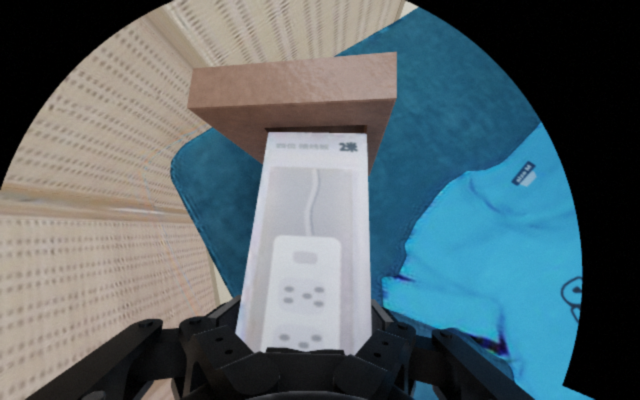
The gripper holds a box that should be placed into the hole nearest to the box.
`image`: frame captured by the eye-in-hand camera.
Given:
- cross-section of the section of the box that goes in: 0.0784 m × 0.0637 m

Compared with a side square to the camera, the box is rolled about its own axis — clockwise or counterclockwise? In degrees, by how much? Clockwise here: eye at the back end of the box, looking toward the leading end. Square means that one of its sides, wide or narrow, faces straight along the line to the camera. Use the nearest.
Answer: 5 degrees counterclockwise

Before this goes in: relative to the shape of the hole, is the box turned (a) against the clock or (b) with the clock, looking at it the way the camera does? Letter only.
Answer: b

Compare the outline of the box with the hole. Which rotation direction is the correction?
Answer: Counterclockwise

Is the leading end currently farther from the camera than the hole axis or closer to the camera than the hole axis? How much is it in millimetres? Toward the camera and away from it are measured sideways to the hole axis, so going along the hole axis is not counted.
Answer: Hard to tell from this view: probably between 7 mm closer and 3 mm farther. A closer look or another angle would help.

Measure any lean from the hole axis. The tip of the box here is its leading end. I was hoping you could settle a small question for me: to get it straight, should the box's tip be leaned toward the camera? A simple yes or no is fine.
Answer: Yes

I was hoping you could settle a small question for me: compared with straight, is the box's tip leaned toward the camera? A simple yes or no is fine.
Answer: No

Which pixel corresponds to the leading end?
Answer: (318, 153)

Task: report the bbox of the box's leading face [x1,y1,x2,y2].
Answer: [268, 130, 367, 170]

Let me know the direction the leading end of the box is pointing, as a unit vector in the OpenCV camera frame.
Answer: [0.06, -0.95, 0.32]

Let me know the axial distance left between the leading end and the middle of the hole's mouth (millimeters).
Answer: 9

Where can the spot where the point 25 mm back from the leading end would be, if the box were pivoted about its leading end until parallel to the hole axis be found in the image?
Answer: (317, 179)

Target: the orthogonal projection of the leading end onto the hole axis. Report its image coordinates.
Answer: (319, 154)

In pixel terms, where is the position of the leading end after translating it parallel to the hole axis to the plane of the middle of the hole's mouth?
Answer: (319, 144)
